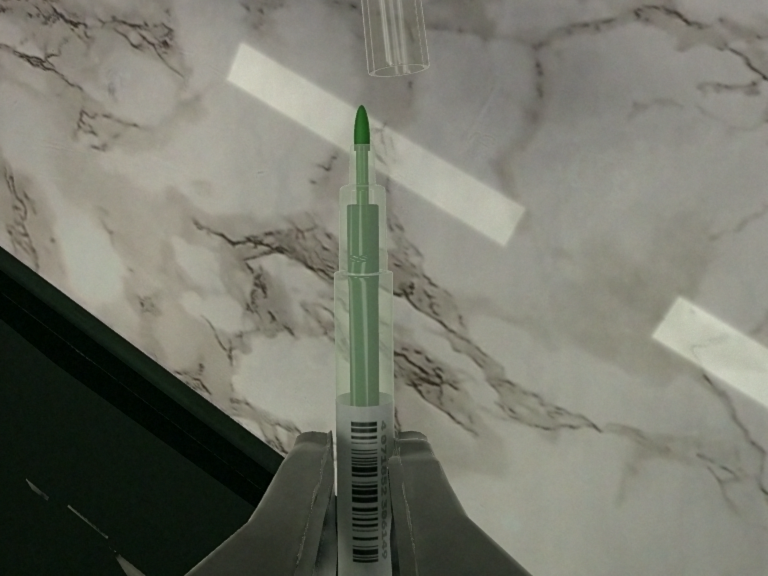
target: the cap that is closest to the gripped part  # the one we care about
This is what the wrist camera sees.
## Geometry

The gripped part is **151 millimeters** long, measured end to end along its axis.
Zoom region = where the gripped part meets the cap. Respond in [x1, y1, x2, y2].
[200, 0, 480, 280]
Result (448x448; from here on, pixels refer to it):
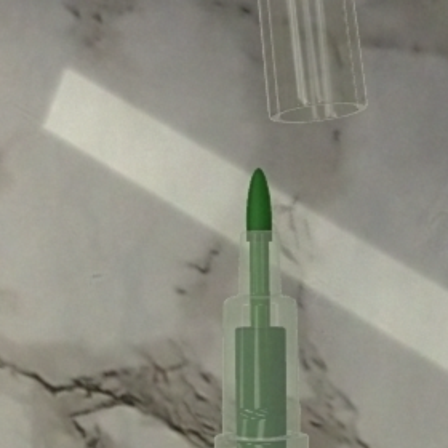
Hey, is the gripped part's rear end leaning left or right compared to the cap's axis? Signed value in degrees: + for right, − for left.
-6
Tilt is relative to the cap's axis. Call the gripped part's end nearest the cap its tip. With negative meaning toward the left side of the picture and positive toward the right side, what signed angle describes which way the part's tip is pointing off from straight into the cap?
+6°
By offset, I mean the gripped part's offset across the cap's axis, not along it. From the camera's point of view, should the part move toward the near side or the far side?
Toward the far side.
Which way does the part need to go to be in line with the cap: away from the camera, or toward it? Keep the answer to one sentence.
It needs to go away from the camera.
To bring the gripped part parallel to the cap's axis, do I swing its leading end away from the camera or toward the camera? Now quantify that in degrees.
away, 4 deg
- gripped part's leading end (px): [258, 167]
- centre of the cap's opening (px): [318, 112]
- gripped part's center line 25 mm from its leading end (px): [261, 416]
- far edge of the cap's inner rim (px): [318, 119]
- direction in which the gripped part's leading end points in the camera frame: [-0.01, -0.99, -0.14]
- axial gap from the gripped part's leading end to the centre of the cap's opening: 6.2 mm
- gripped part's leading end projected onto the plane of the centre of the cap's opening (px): [251, 104]
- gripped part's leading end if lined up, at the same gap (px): [325, 171]
